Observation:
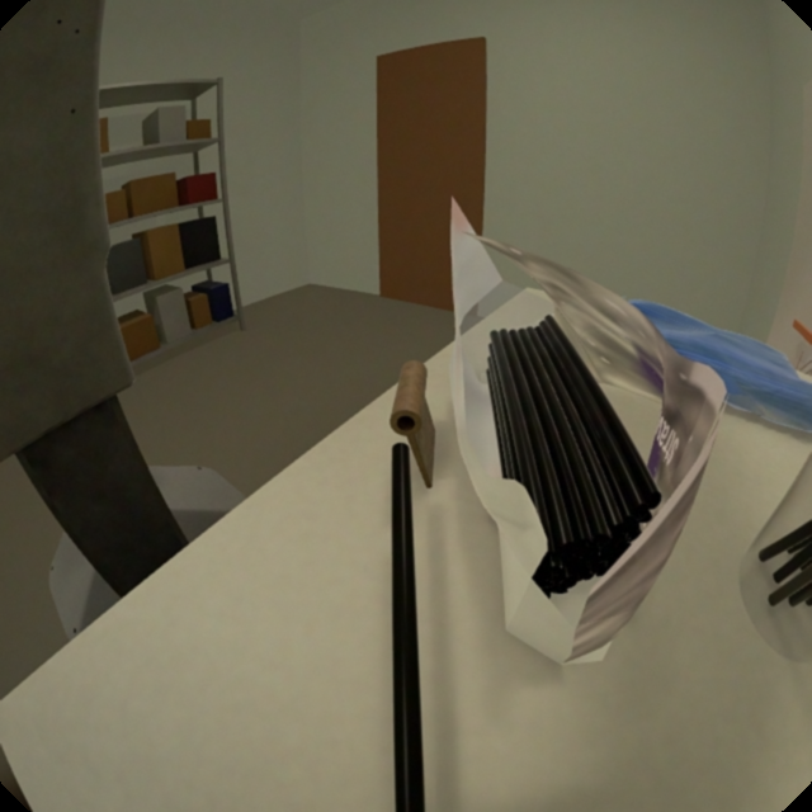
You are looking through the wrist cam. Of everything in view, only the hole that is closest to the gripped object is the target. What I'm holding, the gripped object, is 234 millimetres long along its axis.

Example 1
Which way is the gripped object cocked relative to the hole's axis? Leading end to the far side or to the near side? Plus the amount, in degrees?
near side, 4°

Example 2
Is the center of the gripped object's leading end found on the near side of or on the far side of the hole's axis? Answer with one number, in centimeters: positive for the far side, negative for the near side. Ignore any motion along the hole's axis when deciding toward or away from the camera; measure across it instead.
-0.2

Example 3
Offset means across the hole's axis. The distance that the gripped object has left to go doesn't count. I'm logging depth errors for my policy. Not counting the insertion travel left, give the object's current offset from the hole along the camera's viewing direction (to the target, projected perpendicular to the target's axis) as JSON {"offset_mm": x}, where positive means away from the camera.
{"offset_mm": -2}

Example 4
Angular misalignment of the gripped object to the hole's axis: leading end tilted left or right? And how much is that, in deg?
left, 8°
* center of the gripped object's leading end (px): [400, 448]
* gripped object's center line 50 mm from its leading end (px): [402, 536]
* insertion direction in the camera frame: [0.09, -0.54, 0.84]
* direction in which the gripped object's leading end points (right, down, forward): [-0.03, -0.61, 0.79]
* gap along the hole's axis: 2.4 cm
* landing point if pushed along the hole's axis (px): [405, 420]
